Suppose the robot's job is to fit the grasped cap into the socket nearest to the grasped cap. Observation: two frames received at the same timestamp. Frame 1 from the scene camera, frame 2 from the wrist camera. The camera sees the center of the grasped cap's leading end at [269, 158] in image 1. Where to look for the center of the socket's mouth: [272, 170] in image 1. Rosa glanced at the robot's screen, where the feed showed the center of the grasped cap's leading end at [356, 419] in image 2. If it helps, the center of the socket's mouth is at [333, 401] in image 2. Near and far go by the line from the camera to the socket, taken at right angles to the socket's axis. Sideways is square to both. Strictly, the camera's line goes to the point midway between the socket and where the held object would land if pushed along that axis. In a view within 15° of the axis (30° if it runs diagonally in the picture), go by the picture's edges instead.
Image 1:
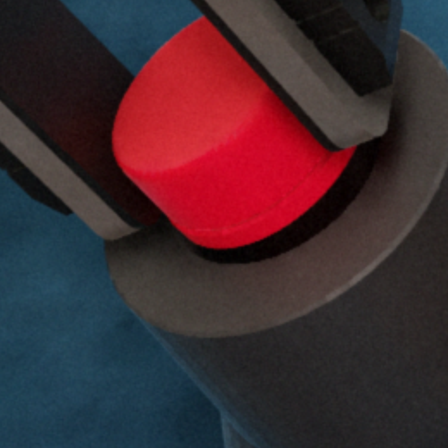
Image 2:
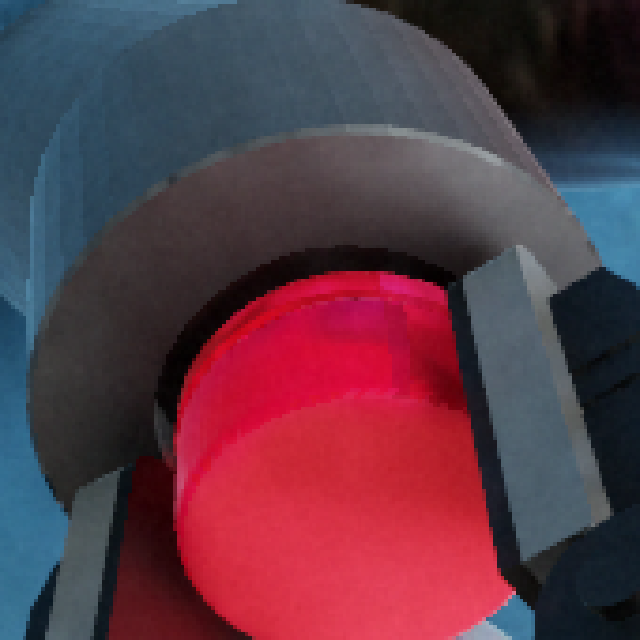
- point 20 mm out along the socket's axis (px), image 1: [202, 79]
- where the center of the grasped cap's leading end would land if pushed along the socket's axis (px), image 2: [350, 398]
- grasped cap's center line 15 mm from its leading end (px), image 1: [205, 89]
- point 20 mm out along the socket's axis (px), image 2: [377, 540]
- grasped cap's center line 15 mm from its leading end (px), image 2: [367, 529]
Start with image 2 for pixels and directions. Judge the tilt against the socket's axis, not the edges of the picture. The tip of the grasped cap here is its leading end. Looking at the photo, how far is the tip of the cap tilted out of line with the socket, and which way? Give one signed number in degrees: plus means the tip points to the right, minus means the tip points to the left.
7.7°
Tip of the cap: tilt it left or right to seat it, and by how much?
Left by 7.7°
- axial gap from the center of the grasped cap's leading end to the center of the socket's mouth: 0.3 cm
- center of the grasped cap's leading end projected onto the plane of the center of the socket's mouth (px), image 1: [280, 172]
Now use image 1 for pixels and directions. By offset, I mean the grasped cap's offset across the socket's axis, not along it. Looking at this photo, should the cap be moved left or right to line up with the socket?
It should be moved left.
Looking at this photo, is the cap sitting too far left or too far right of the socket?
It's sitting too far right.
